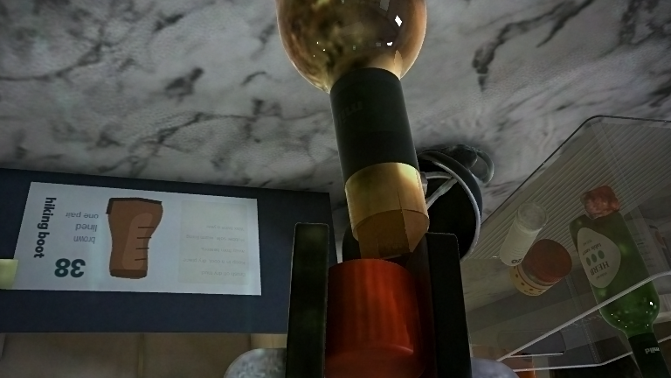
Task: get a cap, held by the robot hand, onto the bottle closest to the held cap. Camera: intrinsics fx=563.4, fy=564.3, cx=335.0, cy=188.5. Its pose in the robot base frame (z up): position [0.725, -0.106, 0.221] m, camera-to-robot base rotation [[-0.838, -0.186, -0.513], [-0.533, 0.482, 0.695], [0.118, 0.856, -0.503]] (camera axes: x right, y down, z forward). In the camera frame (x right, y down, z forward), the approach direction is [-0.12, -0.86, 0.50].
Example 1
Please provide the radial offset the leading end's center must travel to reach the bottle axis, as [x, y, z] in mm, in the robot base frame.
[-12.7, 1.4, 0.0]
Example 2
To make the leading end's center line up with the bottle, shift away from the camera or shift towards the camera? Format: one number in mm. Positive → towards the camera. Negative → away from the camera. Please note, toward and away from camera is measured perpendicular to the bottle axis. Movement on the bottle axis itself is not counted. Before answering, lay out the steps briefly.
Leading end at [365, 285], bottle at [399, 268]
Gap along the axis ≈ 6.4 mm
Pushed straight on, it lands at [361, 259]
Its miss has a component of 14.4 px towards the camera
Scale that way ≈ 1.55 px/mm
Offset = 14.4 / 1.55 = 9.3 mm
Answer: -9.3
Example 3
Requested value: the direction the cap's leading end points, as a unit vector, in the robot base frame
[-0.17, 0.10, -0.98]
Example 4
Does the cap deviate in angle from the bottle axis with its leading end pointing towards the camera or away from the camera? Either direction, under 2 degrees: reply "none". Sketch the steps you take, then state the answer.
Leading end at [365, 285]
20 mm back along its center line: [371, 368]
If it were straight, that would be at [378, 373]
The difference has a component of 3.9 px towards the camera
At about 1.05 px/mm, that's 3.9 / 1.05 = 3.7 mm
Its back end leans asin(3.7 / 20) = 11° that way, so its leading end points away from the camera
Answer: Away
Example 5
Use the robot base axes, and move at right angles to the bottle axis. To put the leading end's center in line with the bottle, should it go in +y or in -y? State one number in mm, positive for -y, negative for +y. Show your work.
Move right ≈ 8.8 mm, along [-0.76, -0.65, 0.00]
Move away from the camera ≈ 9.3 mm, along [-0.65, 0.76, 0.00]
y: 8.8 × -0.65 + 9.3 × 0.76 = 1.3 mm
Answer: -1.3
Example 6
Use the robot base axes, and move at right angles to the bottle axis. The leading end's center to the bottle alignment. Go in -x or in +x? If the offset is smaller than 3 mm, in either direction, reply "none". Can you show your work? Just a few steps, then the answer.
Move right ≈ 8.8 mm, along [-0.76, -0.65, 0.00]
Move away from the camera ≈ 9.3 mm, along [-0.65, 0.76, 0.00]
x: 8.8 × -0.76 + 9.3 × -0.65 = -12.7 mm
Answer: -x
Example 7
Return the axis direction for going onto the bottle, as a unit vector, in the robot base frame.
[0.00, 0.00, -1.00]
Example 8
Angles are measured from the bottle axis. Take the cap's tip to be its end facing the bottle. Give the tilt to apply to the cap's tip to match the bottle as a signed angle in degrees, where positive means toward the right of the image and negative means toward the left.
-4°
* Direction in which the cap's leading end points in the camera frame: [-0.03, -0.76, 0.65]
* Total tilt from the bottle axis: 11 degrees
